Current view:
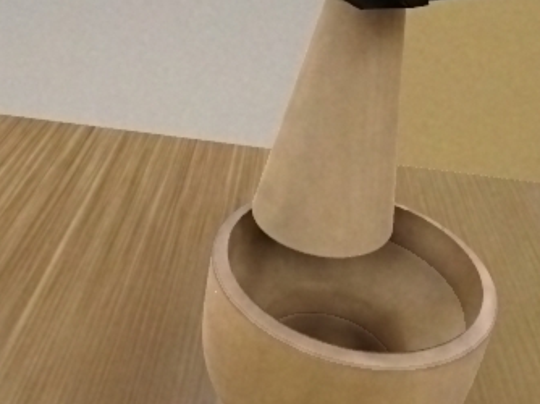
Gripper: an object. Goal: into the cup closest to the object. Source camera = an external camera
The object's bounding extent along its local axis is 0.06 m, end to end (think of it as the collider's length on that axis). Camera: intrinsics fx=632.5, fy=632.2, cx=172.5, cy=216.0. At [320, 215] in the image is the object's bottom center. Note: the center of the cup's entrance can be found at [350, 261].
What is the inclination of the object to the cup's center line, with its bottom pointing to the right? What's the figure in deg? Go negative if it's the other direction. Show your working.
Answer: Bottom at [320, 215]
30 mm back along its center line: [354, 55]
If it were straight, that would be at [355, 56]
The difference has a component of 1.6 px to the left
At about 6.68 px/mm, that's 1.6 / 6.68 = 0.2 mm
Its top leans asin(0.2 / 30) = 0° that way
Answer: 0

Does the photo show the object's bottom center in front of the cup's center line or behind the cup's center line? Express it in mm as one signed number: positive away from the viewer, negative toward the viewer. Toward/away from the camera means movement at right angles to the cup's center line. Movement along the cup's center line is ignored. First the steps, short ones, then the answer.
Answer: Bottom at [320, 215], cup at [350, 261]
Gap along the axis ≈ 2.8 mm
Pushed straight in, it lands at [318, 228]
Its miss has a component of 24.5 px away from the viewer
Scale that way ≈ 3.27 px/mm
Offset = 24.5 / 3.27 = 7.5 mm
Answer: 7.5

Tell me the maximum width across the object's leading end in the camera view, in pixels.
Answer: 142

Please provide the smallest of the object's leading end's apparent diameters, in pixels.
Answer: 76

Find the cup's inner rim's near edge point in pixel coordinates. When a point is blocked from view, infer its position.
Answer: [334, 347]

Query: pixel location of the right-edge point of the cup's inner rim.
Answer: [482, 293]

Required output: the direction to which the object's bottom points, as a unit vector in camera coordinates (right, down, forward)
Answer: [-0.04, 0.82, 0.57]

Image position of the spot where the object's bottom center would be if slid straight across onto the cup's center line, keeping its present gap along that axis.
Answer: [354, 248]

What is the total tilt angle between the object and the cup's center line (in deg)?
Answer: 1
